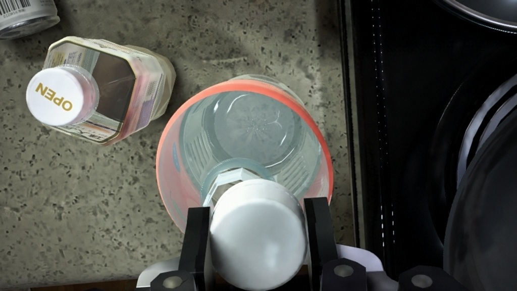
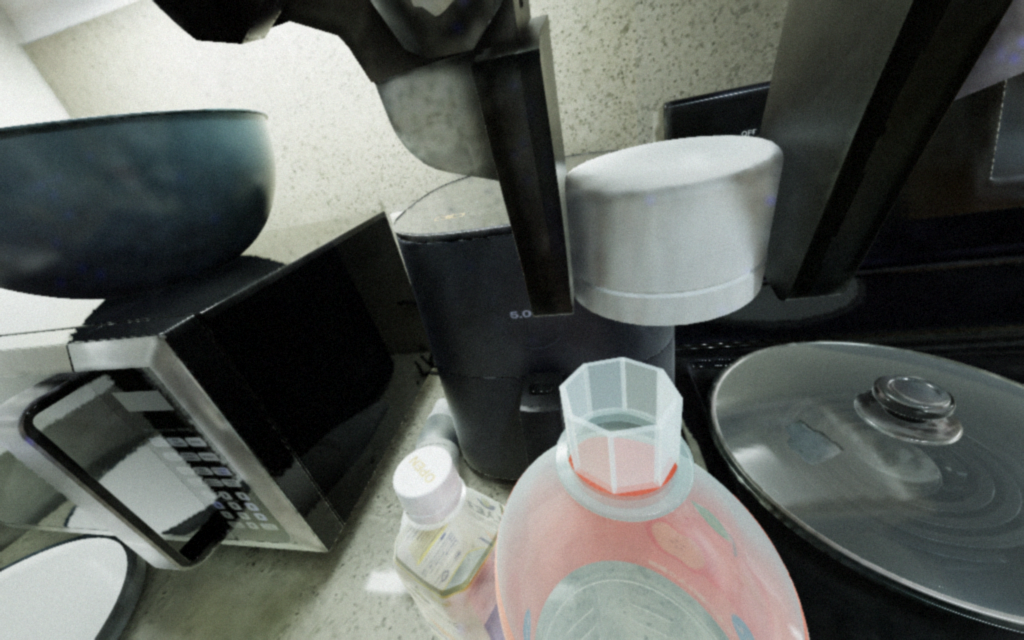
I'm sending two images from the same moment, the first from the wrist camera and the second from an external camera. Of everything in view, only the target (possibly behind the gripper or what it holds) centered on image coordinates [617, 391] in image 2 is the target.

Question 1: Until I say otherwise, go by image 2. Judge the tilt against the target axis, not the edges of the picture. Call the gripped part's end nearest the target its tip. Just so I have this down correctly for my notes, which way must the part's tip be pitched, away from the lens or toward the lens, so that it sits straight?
Toward
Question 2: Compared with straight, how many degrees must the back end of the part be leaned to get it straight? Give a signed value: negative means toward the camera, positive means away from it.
+4°
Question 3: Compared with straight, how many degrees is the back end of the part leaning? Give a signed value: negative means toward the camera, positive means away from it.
-4°
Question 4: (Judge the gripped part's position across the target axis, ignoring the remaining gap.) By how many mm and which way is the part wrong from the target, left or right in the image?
8.2 mm right
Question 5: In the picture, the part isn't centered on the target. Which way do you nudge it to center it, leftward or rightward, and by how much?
Leftward, 8.2 mm
